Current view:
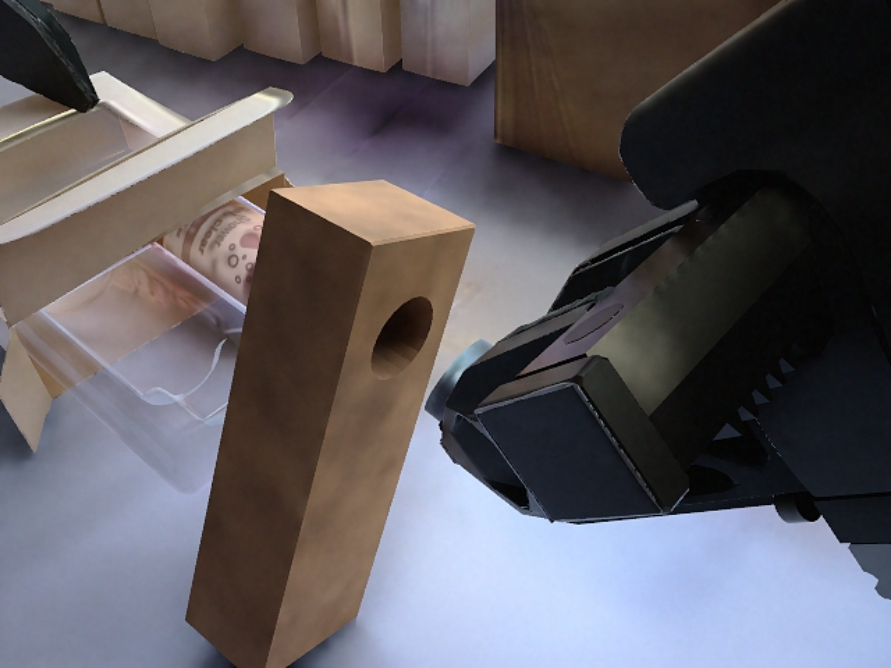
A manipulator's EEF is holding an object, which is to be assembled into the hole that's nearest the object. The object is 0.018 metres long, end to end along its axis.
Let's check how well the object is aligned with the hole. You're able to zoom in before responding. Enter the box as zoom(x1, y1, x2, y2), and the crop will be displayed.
zoom(310, 240, 510, 440)
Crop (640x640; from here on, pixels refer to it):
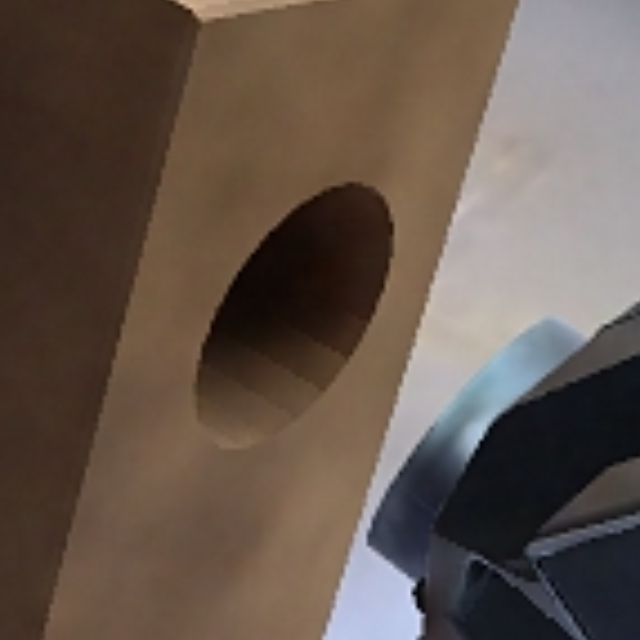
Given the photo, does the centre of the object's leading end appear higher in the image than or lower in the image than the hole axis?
lower
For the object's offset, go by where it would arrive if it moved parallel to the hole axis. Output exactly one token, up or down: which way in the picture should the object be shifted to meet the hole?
up
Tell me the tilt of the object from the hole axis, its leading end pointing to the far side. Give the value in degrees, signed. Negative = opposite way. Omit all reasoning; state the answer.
-13
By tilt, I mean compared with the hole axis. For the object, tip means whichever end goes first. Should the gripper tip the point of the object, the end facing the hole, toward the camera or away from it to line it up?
Away from it
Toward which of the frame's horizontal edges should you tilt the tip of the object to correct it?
Toward the bottom edge
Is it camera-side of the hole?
No.
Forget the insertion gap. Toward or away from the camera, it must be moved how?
Toward the camera
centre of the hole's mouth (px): (297, 316)
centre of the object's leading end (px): (464, 431)
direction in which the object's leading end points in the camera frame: [-0.77, -0.60, 0.23]
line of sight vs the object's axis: 79°
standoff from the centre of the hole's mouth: 12.1 mm
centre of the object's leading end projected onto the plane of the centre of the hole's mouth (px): (304, 338)
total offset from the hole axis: 2.4 mm
